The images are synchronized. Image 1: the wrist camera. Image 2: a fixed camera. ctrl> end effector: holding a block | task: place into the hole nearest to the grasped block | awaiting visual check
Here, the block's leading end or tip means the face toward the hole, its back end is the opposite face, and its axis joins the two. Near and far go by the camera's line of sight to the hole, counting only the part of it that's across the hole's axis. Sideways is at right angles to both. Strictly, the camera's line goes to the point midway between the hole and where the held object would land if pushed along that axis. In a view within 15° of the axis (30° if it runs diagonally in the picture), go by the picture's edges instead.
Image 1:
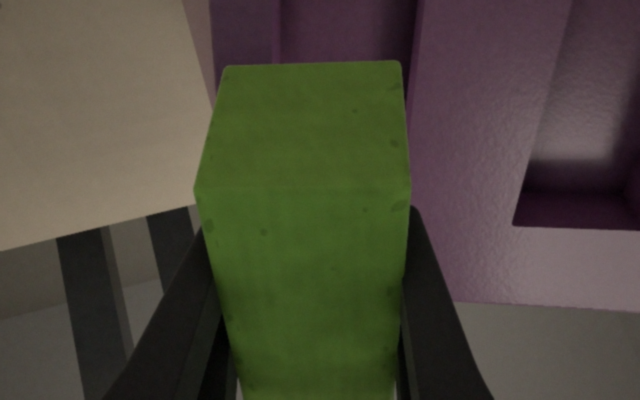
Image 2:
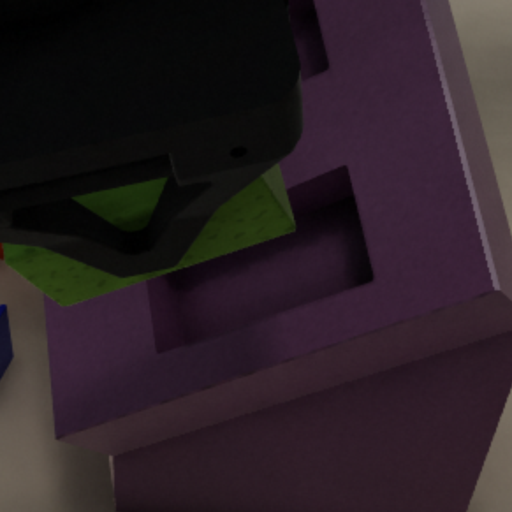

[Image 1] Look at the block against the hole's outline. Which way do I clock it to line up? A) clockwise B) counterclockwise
A
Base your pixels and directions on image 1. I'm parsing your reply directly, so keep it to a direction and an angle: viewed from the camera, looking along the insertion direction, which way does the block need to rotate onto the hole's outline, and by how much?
clockwise 3°
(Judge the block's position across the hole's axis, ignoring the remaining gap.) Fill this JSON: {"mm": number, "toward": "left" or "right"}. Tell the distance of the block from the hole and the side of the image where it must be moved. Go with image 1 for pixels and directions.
{"mm": 2.9, "toward": "right"}
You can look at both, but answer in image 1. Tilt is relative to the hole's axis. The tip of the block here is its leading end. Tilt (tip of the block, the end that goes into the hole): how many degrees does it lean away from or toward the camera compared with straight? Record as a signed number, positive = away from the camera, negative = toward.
-11°
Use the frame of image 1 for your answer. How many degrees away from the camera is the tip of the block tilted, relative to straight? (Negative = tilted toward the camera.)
-11°
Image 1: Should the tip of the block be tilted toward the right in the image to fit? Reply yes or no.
yes
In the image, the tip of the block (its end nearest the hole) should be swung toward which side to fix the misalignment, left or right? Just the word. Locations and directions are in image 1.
right
